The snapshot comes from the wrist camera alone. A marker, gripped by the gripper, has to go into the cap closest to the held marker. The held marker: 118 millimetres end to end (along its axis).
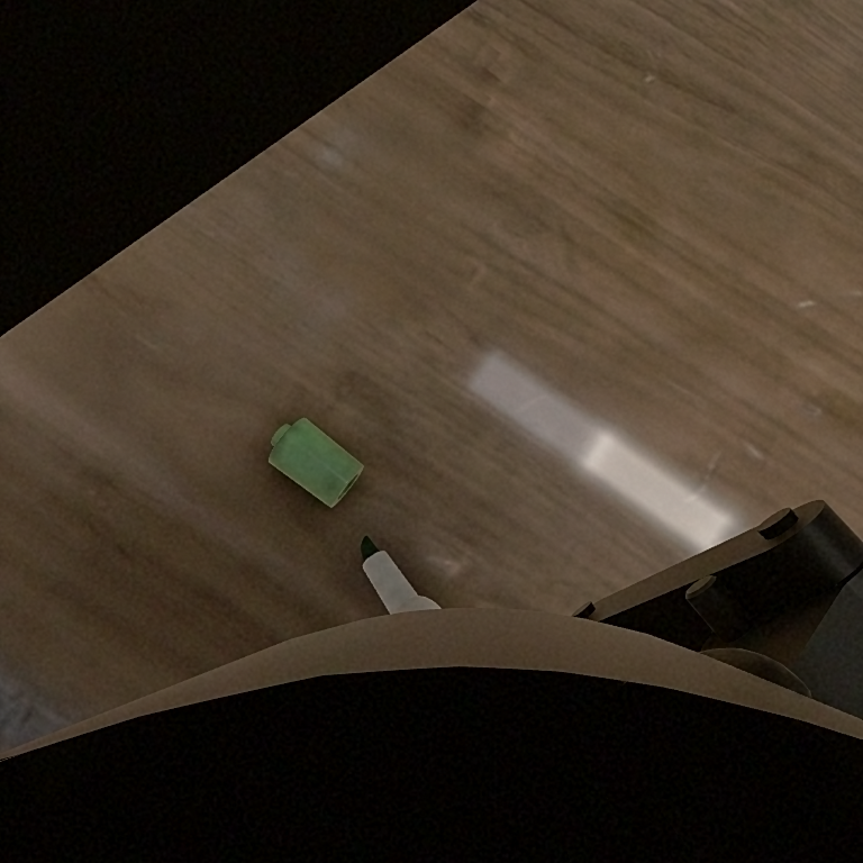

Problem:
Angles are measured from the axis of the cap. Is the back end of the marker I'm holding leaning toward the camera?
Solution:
Yes.
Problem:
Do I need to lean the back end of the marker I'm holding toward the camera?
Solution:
No.
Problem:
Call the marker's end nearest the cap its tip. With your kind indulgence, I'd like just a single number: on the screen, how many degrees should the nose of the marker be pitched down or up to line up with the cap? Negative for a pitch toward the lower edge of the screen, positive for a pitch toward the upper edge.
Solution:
-17°
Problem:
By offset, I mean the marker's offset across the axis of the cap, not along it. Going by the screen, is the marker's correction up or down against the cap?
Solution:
The correction is up on the screen.
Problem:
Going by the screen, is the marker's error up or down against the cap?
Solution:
The error is down on the screen.
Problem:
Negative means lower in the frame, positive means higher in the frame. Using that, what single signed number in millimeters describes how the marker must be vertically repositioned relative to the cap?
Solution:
+9 mm
